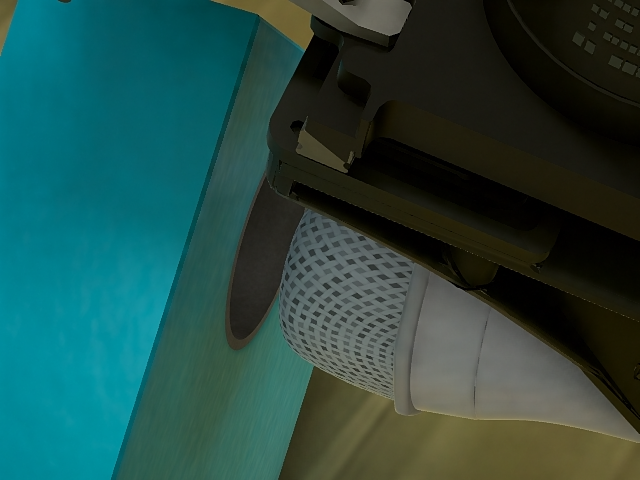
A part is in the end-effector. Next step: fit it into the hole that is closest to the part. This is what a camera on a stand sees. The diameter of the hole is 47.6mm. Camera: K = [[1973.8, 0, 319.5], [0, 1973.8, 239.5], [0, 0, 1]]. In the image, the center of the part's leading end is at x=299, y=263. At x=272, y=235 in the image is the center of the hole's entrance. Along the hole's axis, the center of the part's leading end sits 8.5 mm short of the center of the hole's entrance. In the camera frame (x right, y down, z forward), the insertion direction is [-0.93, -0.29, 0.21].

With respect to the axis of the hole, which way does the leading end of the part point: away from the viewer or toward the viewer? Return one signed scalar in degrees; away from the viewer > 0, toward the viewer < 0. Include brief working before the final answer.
If it were straight, the part would be seen about 77° from end-on
It's seen about 74° from end-on
Its tail end leans 77 - 74 = 3° toward the viewer, so its leading end points away from the viewer
Final answer: 3

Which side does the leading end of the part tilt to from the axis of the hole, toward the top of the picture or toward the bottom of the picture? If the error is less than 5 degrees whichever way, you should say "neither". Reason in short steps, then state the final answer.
Leading end at x=299, y=263
30 mm back along its center line: x=431, y=298
If it were straight, that would be at x=430, y=304
The difference has a component of 6.0 px toward the top of the picture
At about 4.73 px/mm, that's 6.0 / 4.73 = 1.3 mm
Its tail end leans asin(1.3 / 30) = 2° that way, so its leading end points toward the bottom of the picture
Final answer: neither

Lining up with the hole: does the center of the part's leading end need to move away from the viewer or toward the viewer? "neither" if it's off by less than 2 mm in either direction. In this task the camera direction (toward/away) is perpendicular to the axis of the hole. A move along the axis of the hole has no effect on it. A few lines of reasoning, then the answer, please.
Leading end at x=299, y=263, hole at x=272, y=235
Gap along the axis ≈ 8.5 mm
Pushed straight in, it lands at x=262, y=251
Its miss has a component of 4.0 px toward the viewer
Scale that way ≈ 1.09 px/mm
Offset = 4.0 / 1.09 = 3.7 mm
Final answer: away
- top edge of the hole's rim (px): x=305, y=131
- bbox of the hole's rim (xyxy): [229, 130, 311, 339]
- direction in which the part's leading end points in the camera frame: [-0.93, -0.25, 0.28]
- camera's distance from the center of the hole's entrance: 43.0 cm
